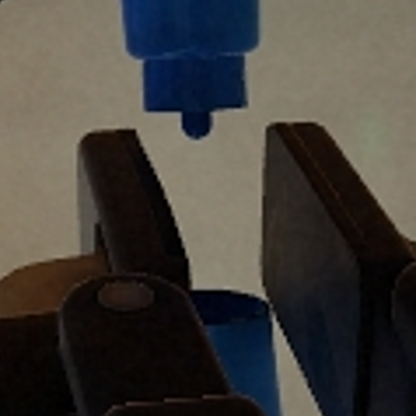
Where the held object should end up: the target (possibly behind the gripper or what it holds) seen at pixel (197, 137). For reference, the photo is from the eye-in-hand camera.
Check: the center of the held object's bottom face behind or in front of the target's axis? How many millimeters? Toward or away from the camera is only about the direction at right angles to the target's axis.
Hard to tell from this view: somewhere between 13 mm in front and 9 mm behind. A closer look or another angle would help.
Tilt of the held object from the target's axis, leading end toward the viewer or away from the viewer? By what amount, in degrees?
5.3° toward
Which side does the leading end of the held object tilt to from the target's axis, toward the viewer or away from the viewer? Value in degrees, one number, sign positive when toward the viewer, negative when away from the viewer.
+5.3
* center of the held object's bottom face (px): [206, 304]
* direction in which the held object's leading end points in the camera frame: [-0.05, -0.99, -0.12]
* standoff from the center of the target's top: 19 mm
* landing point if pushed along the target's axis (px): [197, 142]
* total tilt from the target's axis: 5.5°
